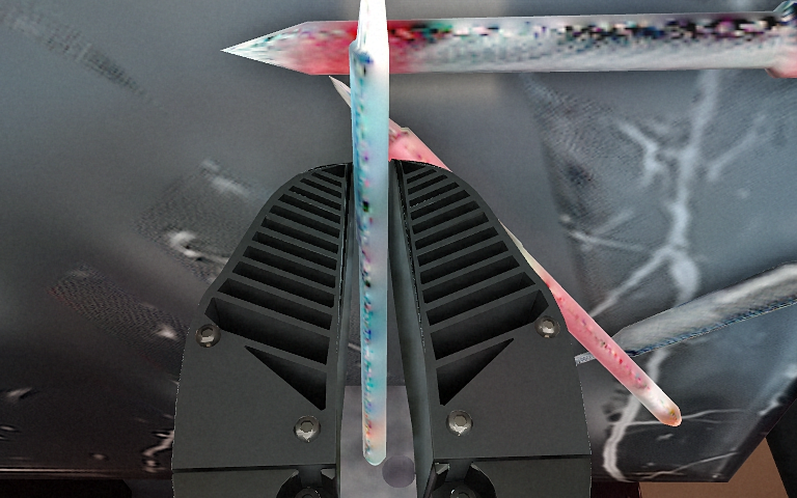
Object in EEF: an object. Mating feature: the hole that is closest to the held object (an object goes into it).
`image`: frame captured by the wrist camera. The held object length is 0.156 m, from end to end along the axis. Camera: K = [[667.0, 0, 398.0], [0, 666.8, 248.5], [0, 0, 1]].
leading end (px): (375, 459)
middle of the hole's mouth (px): (399, 471)
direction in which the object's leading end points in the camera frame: [-0.02, 0.72, 0.69]
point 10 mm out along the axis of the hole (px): (398, 457)
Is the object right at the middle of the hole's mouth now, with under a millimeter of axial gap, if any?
no
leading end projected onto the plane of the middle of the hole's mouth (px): (377, 472)
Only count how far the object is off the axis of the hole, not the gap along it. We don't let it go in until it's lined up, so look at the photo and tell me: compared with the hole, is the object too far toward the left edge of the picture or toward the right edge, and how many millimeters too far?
Toward the left edge, 7.1 mm
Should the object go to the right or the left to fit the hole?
It should go to the right.
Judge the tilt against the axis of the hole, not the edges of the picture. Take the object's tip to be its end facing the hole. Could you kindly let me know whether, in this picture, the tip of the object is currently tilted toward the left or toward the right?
The tip is tilted toward the left.
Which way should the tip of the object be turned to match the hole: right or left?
Right
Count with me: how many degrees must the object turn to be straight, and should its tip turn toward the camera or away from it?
4 degrees, away from the camera.
